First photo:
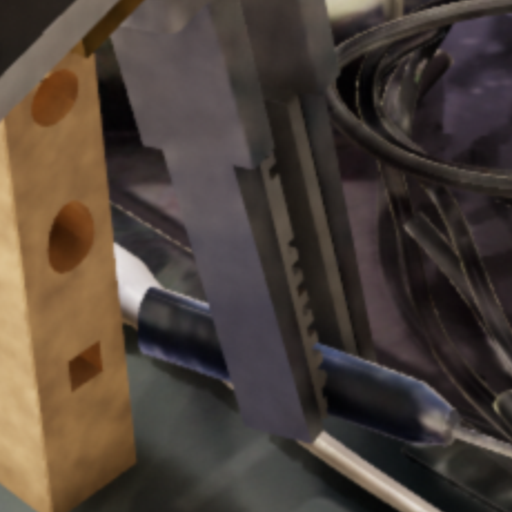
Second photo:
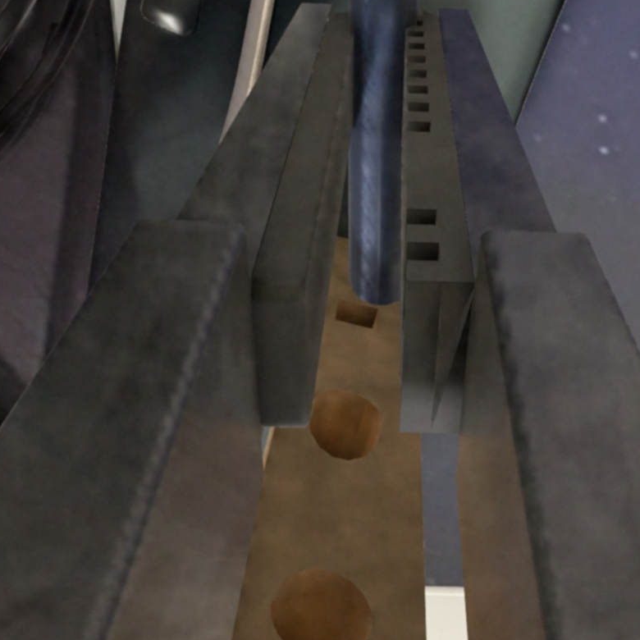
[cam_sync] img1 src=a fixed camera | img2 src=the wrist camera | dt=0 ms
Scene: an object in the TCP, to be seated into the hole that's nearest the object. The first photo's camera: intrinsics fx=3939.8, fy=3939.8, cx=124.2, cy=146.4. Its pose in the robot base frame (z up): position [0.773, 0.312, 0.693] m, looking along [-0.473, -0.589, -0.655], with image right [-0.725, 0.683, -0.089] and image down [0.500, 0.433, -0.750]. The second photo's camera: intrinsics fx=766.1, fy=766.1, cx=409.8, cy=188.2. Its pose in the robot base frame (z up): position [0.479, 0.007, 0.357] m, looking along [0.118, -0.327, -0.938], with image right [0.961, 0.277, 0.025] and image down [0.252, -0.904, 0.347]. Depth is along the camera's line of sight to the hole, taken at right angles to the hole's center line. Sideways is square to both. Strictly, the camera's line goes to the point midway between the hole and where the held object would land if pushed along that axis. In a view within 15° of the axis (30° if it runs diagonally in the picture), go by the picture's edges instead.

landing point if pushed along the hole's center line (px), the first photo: (74, 269)
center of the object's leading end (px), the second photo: (380, 285)
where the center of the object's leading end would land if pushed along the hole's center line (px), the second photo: (348, 391)
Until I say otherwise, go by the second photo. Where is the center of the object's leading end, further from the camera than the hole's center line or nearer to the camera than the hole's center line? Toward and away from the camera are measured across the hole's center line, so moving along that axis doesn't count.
further
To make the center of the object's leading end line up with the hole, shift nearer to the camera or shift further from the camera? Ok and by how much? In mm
nearer, 7.0 mm
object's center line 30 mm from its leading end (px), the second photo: (384, 58)
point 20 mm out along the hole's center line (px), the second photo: (385, 290)
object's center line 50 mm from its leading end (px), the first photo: (425, 414)
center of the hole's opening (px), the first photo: (70, 236)
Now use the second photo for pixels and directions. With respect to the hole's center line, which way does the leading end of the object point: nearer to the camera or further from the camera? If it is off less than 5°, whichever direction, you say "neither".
neither
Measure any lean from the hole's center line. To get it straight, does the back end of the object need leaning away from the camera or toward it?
Away from the camera
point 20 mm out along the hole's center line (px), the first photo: (157, 293)
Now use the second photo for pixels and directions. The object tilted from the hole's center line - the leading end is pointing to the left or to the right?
right
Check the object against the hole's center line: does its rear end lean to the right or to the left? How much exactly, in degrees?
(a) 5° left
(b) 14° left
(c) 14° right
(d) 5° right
b
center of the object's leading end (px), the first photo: (147, 317)
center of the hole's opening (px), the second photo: (344, 423)
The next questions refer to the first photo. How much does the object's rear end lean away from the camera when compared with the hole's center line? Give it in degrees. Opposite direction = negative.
7
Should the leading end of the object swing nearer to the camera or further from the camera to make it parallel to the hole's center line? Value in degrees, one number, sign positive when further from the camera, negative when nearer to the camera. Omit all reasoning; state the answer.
7
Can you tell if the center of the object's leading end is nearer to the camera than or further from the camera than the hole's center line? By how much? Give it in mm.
further, 5.8 mm
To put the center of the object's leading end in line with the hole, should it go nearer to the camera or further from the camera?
nearer
